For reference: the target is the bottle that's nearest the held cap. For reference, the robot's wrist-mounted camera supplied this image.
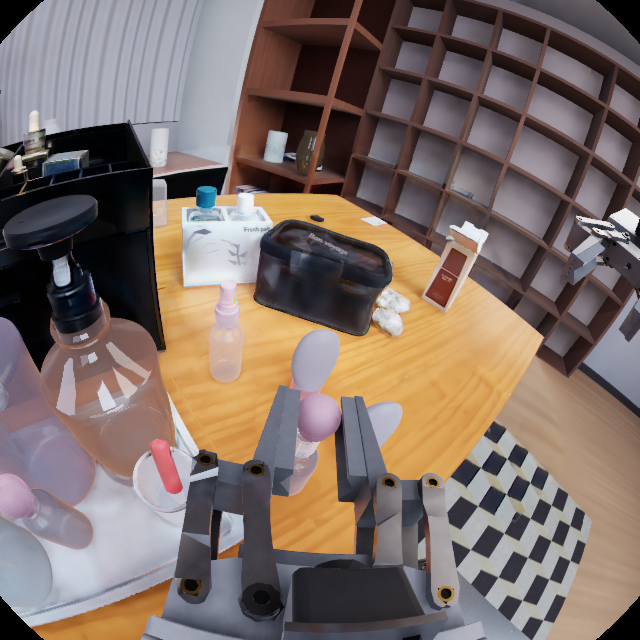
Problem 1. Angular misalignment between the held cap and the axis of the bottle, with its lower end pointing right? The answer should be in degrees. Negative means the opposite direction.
3

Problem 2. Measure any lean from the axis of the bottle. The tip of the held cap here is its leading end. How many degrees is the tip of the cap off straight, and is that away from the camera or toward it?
2°, away from the camera

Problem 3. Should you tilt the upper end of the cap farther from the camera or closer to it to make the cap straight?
farther
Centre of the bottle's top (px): (307, 430)
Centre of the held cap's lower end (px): (314, 427)
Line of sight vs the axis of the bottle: 31°
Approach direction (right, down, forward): [-0.23, 0.76, 0.61]
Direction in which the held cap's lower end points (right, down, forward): [-0.17, 0.75, 0.64]
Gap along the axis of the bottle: 3.7 mm
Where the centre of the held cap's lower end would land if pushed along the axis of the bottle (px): (313, 430)
